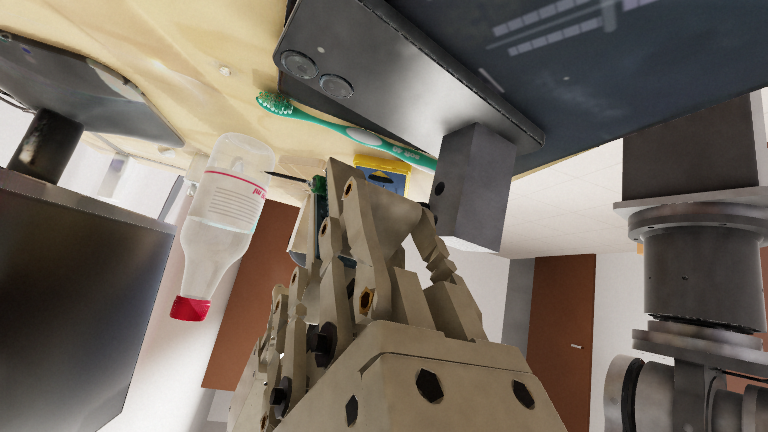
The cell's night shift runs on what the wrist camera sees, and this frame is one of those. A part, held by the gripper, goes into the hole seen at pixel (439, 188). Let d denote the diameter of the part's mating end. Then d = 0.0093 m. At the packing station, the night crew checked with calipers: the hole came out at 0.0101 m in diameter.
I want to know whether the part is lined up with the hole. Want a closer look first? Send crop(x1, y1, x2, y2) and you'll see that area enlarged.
crop(390, 140, 490, 240)
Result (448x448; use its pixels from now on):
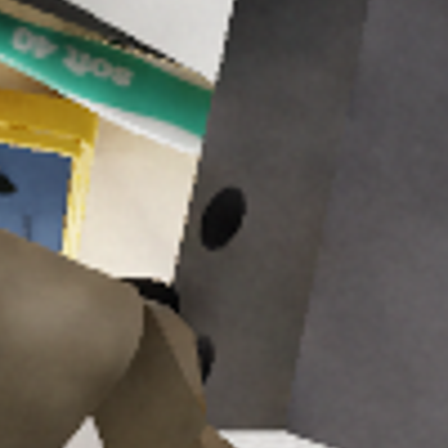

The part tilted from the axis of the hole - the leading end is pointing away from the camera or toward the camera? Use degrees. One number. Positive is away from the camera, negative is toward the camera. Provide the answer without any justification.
+13

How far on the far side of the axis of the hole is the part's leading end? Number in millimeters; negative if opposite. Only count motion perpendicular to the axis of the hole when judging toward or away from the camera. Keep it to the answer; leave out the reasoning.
+2

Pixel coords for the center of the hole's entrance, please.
(221, 218)

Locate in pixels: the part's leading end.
(160, 311)

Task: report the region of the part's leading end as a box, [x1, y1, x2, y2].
[138, 281, 183, 341]

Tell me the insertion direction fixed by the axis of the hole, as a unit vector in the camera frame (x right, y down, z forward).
[0.84, 0.30, 0.45]

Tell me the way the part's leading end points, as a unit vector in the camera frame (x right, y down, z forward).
[0.76, 0.14, 0.63]

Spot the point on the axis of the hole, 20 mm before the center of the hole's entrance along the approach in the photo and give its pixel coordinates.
(116, 171)

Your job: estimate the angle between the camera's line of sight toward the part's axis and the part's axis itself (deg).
44

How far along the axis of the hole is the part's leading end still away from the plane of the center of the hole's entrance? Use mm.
2 mm

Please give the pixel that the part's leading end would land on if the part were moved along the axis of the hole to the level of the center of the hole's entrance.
(172, 316)
